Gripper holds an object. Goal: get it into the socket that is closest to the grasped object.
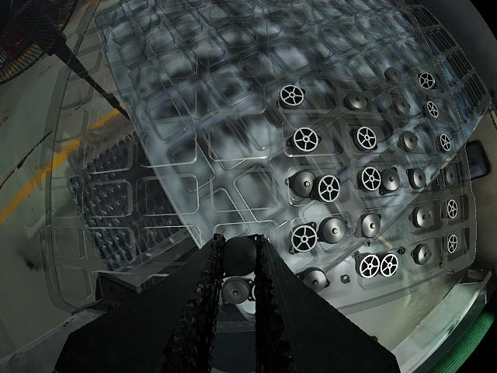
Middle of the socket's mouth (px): (246, 243)
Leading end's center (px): (239, 256)
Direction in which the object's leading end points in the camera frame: [-0.04, 0.26, 0.97]
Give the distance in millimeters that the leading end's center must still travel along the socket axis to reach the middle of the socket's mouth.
Can't tell exactly from nearly end-on: roughly 28 to 42 mm. A side view would help.
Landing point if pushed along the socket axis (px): (240, 245)
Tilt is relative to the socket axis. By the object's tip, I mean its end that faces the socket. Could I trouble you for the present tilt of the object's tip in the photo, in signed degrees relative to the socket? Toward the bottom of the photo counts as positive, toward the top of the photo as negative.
+8°
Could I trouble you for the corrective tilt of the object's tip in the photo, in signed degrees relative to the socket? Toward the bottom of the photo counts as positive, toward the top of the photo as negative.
-8°
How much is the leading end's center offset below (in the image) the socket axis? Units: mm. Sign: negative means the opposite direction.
1.7
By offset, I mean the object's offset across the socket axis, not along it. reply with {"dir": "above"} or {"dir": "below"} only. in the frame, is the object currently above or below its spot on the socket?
{"dir": "below"}
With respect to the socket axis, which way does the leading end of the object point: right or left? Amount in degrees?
0°
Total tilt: 9°
